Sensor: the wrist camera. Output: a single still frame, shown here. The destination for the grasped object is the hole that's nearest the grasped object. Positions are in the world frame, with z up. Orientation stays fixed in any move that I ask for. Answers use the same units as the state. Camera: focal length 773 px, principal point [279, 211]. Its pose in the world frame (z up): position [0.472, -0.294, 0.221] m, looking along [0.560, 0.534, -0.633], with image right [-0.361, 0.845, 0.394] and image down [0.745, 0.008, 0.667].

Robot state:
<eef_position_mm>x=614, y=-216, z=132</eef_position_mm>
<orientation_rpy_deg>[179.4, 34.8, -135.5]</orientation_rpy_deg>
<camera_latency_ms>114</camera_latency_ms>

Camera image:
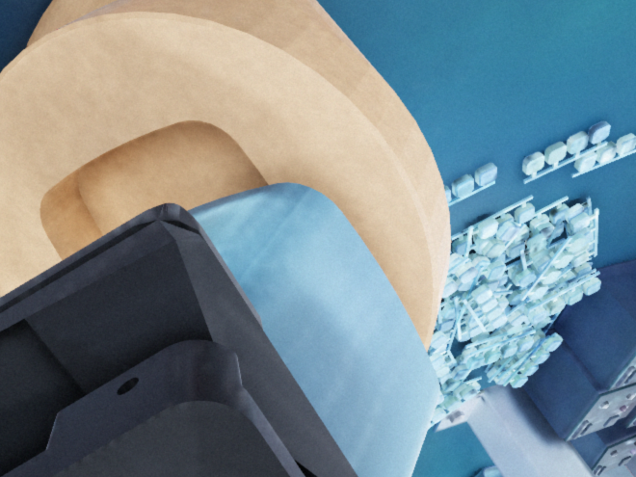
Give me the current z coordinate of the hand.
132 mm
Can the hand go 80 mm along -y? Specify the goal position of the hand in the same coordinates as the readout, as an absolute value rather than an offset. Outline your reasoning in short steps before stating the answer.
Now at x=614, y=-216, z=132
Move by x=0, y=-80, z=0
x: 614 + 0 = 614
y: -216 - 80 = -296
z: 132 + 0 = 132
Final answer: x=614, y=-296, z=132
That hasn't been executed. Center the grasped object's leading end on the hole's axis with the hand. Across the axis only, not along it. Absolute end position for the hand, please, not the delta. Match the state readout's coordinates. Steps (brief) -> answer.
Now at x=614, y=-216, z=132
Move by x=12, y=-22, z=-22
x: 614 + 12 = 626
y: -216 - 22 = -238
z: 132 - 22 = 110
Final answer: x=626, y=-238, z=110
